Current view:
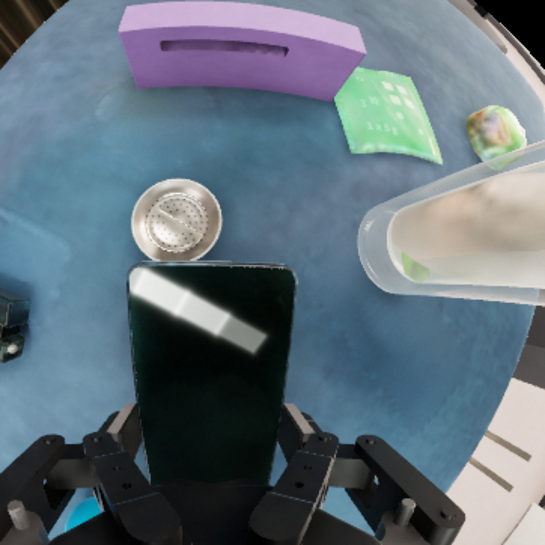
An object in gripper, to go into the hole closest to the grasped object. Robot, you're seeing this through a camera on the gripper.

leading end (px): [212, 261]
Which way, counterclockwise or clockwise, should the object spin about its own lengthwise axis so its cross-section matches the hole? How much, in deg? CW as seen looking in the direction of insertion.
1° clockwise
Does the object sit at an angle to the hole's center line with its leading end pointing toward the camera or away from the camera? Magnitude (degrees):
10° toward
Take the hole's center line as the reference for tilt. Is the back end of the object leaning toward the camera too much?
No
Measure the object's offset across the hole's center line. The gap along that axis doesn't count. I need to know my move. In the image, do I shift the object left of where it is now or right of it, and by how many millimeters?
Right of it, 3.7 mm
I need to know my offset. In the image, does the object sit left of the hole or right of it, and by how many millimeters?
Left of it, 3.7 mm
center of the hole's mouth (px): [224, 45]
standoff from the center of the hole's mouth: 133.4 mm
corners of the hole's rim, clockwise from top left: [159, 40], [289, 47], [285, 57], [161, 51]
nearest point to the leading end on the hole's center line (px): [220, 263]
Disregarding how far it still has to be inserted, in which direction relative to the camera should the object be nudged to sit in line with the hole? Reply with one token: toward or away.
away
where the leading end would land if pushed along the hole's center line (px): [218, 36]
